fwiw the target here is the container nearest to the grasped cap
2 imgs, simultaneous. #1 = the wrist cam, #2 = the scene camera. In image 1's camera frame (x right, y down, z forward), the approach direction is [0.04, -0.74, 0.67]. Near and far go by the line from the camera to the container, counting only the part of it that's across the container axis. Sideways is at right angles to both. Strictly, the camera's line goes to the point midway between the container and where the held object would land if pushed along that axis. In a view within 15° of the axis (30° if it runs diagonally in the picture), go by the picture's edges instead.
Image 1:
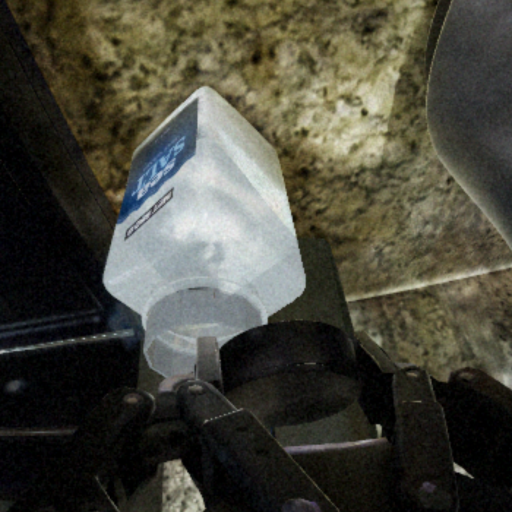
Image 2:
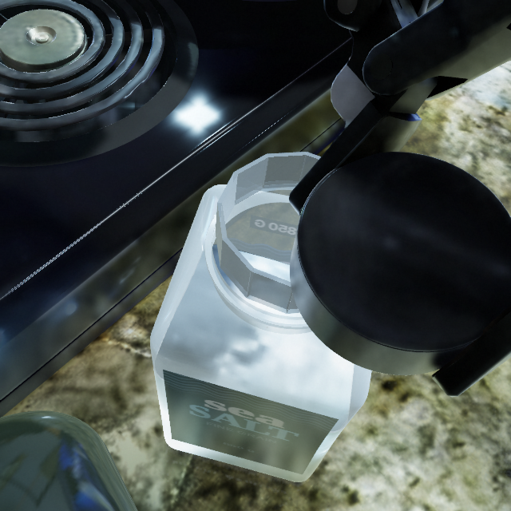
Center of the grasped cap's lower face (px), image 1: (284, 358)
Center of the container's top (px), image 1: (204, 357)
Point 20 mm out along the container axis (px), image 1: (203, 401)
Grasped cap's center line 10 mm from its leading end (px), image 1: (287, 381)
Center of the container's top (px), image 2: (301, 214)
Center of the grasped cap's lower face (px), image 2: (391, 276)
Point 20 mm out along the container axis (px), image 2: (313, 170)
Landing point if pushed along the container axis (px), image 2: (385, 285)
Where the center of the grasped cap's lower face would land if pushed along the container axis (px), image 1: (283, 347)
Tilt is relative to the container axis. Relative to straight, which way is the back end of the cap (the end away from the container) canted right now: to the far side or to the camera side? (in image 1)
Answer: Far side
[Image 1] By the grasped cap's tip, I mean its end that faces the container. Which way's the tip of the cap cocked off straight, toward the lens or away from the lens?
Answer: Toward
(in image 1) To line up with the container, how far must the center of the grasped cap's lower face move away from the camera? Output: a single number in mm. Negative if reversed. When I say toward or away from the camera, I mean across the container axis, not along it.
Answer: +3.7
